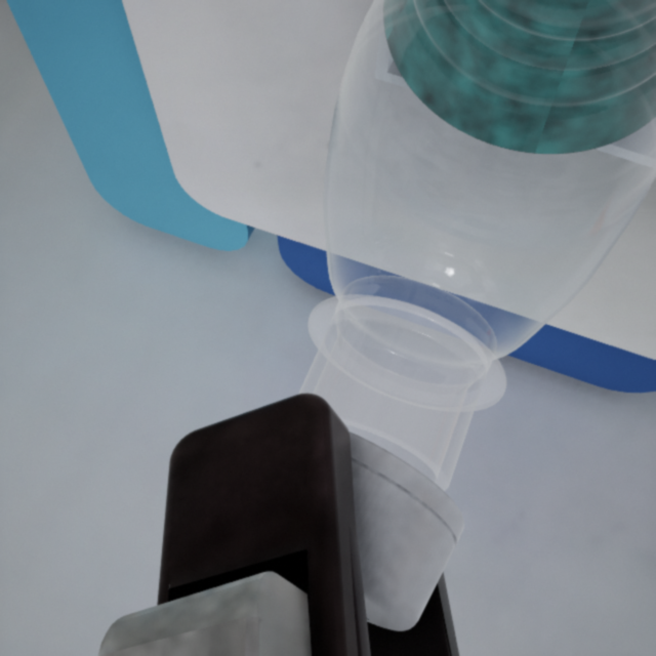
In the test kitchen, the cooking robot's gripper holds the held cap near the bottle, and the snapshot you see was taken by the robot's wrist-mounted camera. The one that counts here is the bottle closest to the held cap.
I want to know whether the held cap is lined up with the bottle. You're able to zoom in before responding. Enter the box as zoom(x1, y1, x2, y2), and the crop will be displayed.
zoom(180, 290, 490, 600)
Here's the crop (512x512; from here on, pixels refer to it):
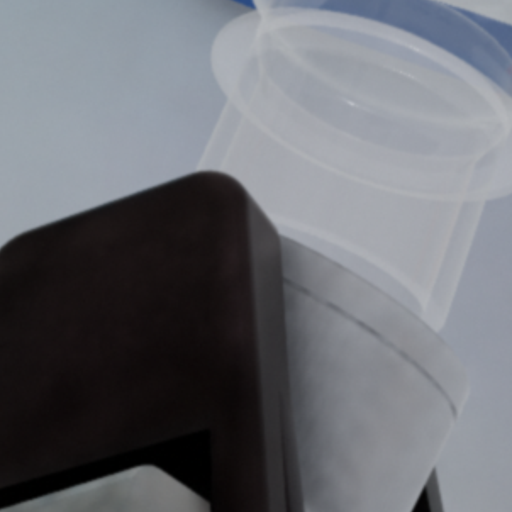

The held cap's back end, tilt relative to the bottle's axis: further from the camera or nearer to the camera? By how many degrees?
0 deg

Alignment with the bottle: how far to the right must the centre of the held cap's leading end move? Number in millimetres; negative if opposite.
0
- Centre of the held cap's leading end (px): [297, 305]
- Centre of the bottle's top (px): [305, 276]
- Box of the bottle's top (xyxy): [173, 204, 444, 341]
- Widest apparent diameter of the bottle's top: 289 px
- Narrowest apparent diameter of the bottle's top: 86 px
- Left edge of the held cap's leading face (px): [135, 219]
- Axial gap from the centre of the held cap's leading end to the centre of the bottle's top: 3 mm
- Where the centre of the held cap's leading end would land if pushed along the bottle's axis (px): [307, 278]
